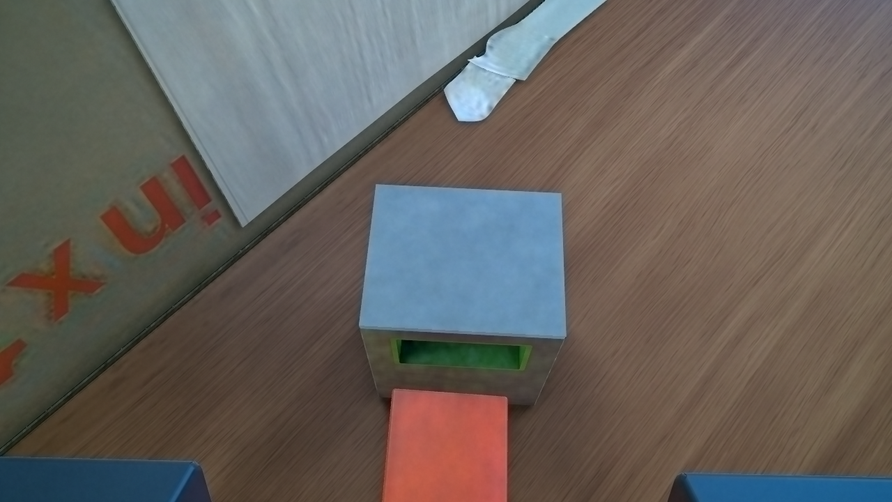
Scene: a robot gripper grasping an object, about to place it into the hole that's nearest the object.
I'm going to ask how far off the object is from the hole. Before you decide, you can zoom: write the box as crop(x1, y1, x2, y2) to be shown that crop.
crop(300, 232, 570, 502)
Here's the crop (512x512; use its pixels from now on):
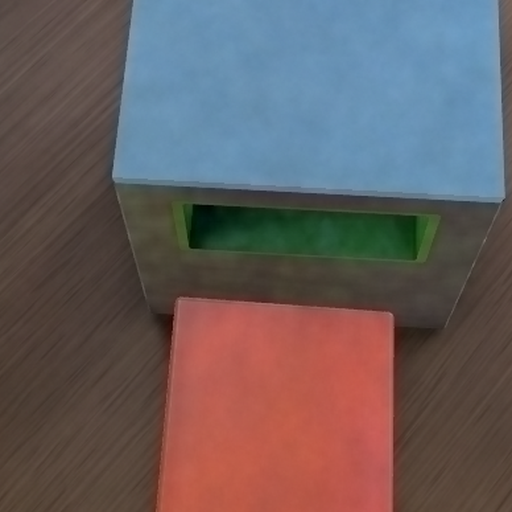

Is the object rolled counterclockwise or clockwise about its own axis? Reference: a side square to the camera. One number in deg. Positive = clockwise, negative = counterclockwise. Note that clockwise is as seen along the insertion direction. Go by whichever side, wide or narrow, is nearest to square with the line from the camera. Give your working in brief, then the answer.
Across its leading end, its midline runs from x=175, y=310 to x=386, y=326
Square to the camera, that would run from x=175, y=313 to x=387, y=324
So it's rolled about 4° clockwise
So: 4

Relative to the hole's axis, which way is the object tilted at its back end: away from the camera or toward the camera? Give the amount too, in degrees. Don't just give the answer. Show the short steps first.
If it were straight, the object would be seen about 74° from end-on
It's seen about 73° from end-on
Its back end leans 74 - 73 = 1° toward the camera, so its leading end points away from the camera
So: Toward, 1°

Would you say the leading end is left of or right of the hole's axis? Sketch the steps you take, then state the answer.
Leading end at x=281, y=318, hole at x=304, y=233
Gap along the axis ≈ 13.1 mm
Pushed straight in, it lands at x=286, y=224
Its miss has a component of 18.2 px left
Scale that way ≈ 7.21 px/mm
Offset = 18.2 / 7.21 = 2.5 mm
So: Left

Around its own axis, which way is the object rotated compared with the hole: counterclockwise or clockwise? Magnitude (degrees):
Clockwise, 4°

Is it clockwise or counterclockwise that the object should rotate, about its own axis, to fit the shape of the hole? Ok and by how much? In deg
Counterclockwise, 4°

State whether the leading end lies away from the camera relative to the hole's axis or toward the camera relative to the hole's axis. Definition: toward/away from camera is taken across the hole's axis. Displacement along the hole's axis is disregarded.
Toward

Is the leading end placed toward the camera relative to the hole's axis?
Yes

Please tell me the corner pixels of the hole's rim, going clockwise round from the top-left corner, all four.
x=182, y=203, x=430, y=216, x=415, y=260, x=189, y=248

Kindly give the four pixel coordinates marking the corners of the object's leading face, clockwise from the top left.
x=175, y=295, x=394, y=311, x=379, y=340, x=175, y=325

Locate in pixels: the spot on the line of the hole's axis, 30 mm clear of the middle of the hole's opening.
x=294, y=456

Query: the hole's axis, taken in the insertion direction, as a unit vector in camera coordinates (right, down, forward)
[0.05, -0.88, 0.47]

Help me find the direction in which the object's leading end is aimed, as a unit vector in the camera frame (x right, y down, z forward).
[0.05, -0.87, 0.49]
